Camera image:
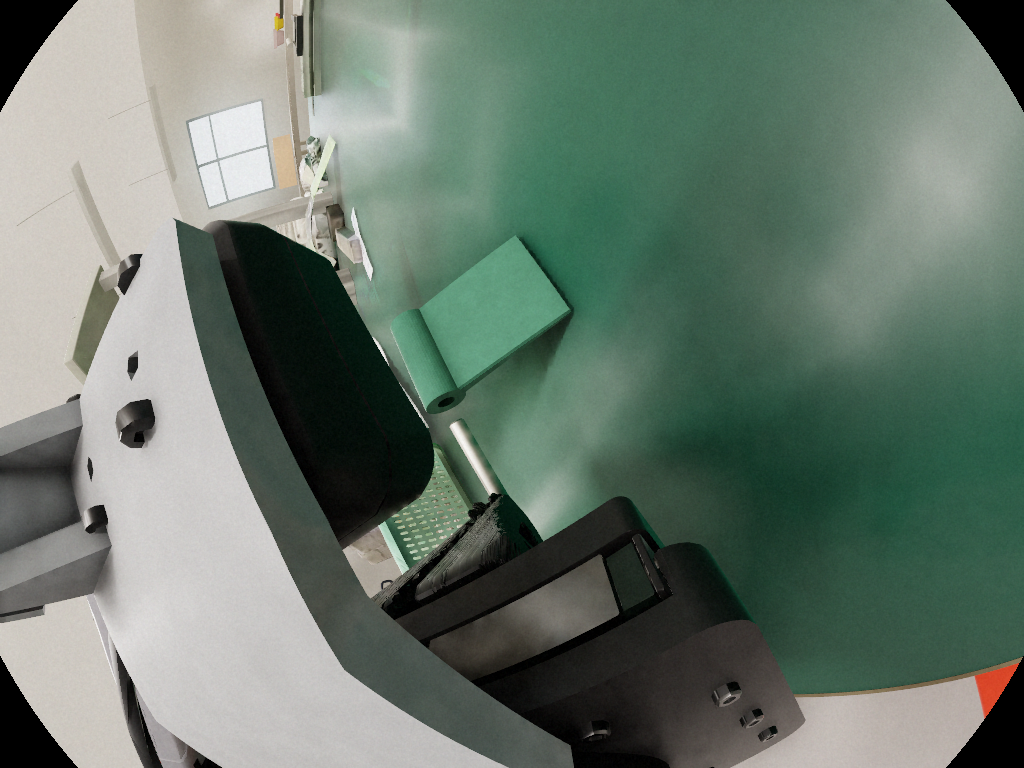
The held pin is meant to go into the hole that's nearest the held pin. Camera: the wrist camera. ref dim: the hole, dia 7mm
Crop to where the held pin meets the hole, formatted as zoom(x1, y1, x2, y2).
zoom(390, 360, 520, 490)
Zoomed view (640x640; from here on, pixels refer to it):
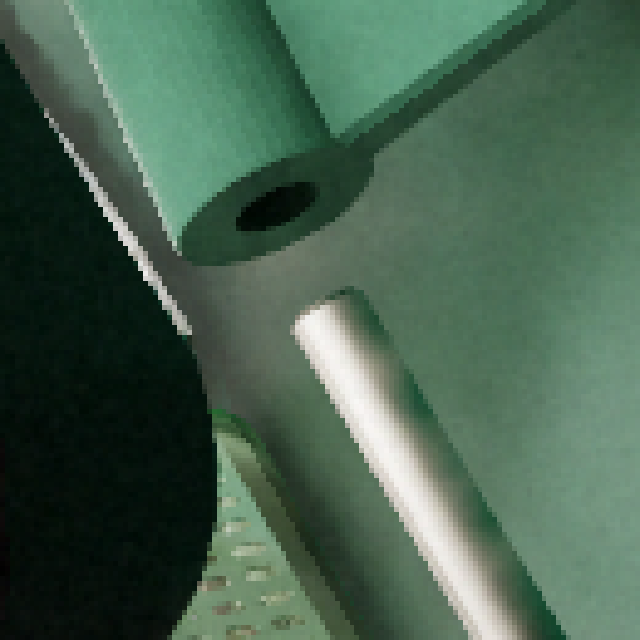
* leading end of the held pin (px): (324, 303)
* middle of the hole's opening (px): (277, 208)
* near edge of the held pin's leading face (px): (321, 297)
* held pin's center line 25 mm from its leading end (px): (489, 587)
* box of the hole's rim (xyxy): [235, 182, 318, 233]
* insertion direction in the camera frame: [-0.46, -0.81, 0.35]
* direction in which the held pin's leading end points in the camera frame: [-0.51, -0.84, 0.16]
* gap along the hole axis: 6.3 mm
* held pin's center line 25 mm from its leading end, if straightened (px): (468, 593)
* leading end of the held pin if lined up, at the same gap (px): (311, 278)
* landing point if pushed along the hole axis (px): (290, 235)
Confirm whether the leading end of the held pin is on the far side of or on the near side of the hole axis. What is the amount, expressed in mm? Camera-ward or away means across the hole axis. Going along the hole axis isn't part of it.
far side, 6.1 mm
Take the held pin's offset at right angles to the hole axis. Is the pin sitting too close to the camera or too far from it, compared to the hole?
Too far
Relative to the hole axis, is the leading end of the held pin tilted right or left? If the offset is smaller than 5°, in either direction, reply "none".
none
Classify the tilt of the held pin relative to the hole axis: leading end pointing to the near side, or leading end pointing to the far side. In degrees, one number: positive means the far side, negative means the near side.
-11
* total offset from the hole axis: 6.1 mm
